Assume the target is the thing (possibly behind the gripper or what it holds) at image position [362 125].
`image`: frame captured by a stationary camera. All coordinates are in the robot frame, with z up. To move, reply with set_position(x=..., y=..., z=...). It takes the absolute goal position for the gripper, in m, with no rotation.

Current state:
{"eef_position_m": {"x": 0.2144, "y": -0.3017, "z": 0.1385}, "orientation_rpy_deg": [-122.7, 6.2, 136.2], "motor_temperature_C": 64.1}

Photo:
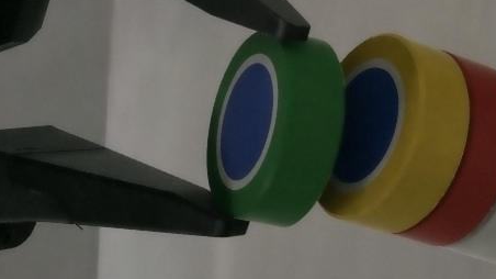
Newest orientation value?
[-122.7, 6.2, 136.2]
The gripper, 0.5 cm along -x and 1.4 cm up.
set_position(x=0.2094, y=-0.3017, z=0.1525)
